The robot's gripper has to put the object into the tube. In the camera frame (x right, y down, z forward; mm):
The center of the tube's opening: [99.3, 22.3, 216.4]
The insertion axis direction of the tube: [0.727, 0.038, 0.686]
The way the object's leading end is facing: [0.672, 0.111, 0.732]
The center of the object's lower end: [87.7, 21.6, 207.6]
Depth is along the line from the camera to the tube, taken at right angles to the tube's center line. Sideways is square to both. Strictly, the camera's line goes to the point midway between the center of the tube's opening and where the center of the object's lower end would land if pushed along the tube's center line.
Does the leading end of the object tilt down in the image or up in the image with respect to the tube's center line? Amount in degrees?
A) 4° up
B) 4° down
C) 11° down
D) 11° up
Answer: B
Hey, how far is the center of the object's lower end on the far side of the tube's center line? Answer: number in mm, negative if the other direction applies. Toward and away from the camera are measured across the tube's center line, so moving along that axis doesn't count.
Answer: +1.6
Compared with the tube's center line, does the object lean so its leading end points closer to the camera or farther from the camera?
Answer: farther
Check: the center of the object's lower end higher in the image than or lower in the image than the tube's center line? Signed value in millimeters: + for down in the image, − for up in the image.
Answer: -0.4
